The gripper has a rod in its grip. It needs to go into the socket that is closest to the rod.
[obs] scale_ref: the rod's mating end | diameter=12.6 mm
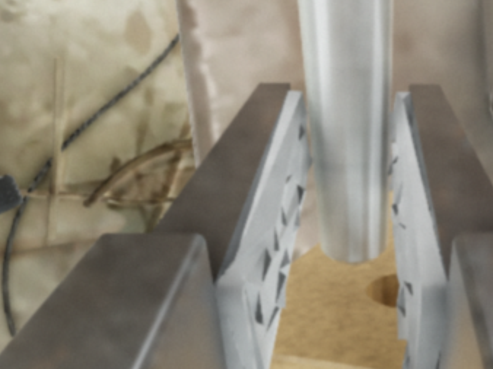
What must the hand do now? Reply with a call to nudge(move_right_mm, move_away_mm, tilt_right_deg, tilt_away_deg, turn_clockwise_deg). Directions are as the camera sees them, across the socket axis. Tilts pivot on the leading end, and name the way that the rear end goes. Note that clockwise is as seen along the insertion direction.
nudge(9.2, 5.3, 0, 14, 0)
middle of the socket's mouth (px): (409, 289)
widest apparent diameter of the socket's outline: 87 px
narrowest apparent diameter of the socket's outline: 36 px
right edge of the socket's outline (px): (452, 288)
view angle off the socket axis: 67°
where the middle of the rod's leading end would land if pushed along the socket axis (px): (355, 303)
